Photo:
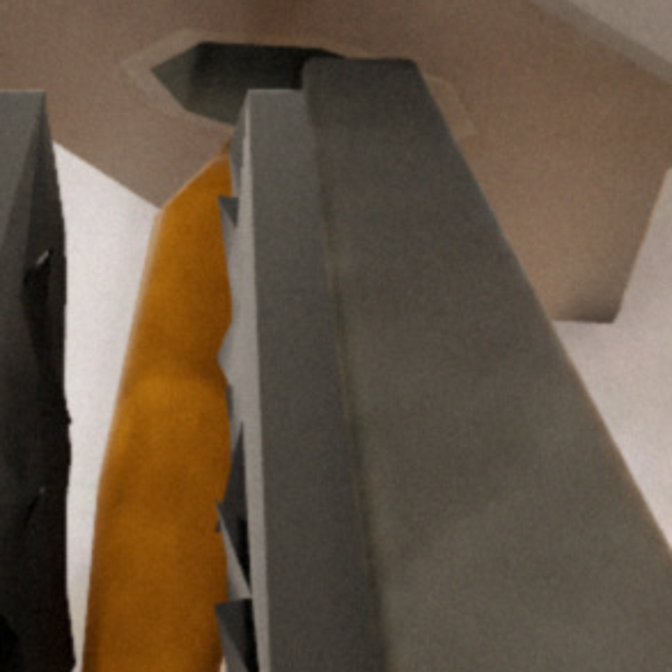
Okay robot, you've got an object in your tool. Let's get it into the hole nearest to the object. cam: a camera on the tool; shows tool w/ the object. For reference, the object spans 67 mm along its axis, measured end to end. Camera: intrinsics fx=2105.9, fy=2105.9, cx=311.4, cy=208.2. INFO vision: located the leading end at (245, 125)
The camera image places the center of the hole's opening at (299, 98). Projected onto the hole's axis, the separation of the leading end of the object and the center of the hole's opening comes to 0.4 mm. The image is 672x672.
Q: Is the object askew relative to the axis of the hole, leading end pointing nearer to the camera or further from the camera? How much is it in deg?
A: Further, 9.9°
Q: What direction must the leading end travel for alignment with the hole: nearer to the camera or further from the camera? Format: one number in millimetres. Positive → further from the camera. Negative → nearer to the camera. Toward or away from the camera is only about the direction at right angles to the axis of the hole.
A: -3.6
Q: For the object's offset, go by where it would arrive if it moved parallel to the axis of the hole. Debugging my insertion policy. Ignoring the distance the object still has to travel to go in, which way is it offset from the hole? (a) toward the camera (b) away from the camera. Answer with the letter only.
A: b
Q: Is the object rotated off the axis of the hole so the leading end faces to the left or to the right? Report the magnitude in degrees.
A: Left, 0.1°
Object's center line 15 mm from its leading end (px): (187, 451)
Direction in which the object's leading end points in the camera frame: [0.14, -0.89, 0.44]
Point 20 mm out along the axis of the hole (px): (218, 577)
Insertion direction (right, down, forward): [0.16, -0.95, 0.28]
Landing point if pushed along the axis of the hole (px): (246, 116)
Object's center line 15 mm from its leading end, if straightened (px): (185, 467)
